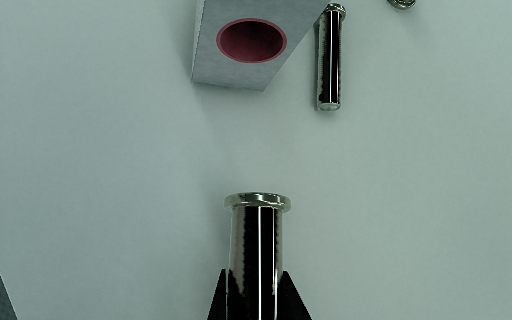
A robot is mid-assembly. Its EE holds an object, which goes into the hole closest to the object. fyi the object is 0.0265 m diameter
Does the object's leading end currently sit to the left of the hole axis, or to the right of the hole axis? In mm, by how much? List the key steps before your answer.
Leading end at (257, 199), hole at (251, 43)
Gap along the axis ≈ 66.3 mm
Pushed straight in, it lands at (258, 50)
Its miss has a component of 7.4 px to the right
Scale that way ≈ 2.28 px/mm
Offset = 7.4 / 2.28 = 3.2 mm
Final answer: 3.2 mm right
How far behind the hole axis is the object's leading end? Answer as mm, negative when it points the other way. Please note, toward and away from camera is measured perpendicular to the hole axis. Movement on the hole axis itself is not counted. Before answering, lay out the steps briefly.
Leading end at (257, 199), hole at (251, 43)
Gap along the axis ≈ 66.3 mm
Pushed straight in, it lands at (258, 50)
Its miss has a component of 6.4 px away from the viewer
Scale that way ≈ 1.42 px/mm
Offset = 6.4 / 1.42 = 4.5 mm
Final answer: 4.5
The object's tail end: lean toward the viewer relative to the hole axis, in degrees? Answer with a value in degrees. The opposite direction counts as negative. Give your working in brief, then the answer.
Leading end at (257, 199)
30 mm back along its center line: (255, 282)
If it were straight, that would be at (256, 280)
The difference has a component of 2.3 px toward the viewer
At about 0.6 px/mm, that's 2.3 / 0.6 = 3.8 mm
Its tail end leans asin(3.8 / 30) = 7° that way, so its leading end points away from the viewer
Final answer: 7
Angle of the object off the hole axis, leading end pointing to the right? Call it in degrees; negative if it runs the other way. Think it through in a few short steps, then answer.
Leading end at (257, 199)
30 mm back along its center line: (255, 282)
If it were straight, that would be at (256, 280)
The difference has a component of 1.4 px to the left
At about 2.75 px/mm, that's 1.4 / 2.75 = 0.5 mm
Its tail end leans asin(0.5 / 30) = 1° that way, so its leading end points to the right
Final answer: 1
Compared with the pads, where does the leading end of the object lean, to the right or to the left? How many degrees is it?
0°
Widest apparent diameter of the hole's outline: 63 px
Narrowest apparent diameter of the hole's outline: 40 px
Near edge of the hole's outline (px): (251, 21)
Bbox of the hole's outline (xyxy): [220, 21, 283, 61]
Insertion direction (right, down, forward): [0.01, -0.98, 0.22]
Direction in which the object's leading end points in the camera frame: [0.03, -0.94, 0.34]
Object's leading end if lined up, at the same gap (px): (249, 198)
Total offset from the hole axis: 5.5 mm
